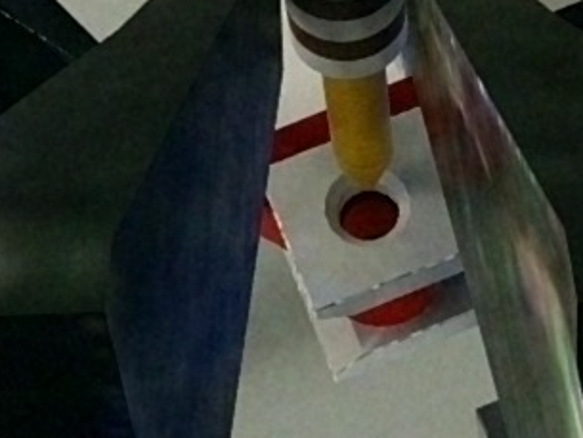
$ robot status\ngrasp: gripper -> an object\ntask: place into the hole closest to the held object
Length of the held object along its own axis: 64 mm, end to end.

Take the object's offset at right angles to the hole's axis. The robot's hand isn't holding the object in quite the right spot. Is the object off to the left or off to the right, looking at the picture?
It's off to the right.

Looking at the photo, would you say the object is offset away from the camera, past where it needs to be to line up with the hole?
Yes

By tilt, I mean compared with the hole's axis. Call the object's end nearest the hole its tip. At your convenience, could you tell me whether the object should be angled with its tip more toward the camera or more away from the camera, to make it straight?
Away
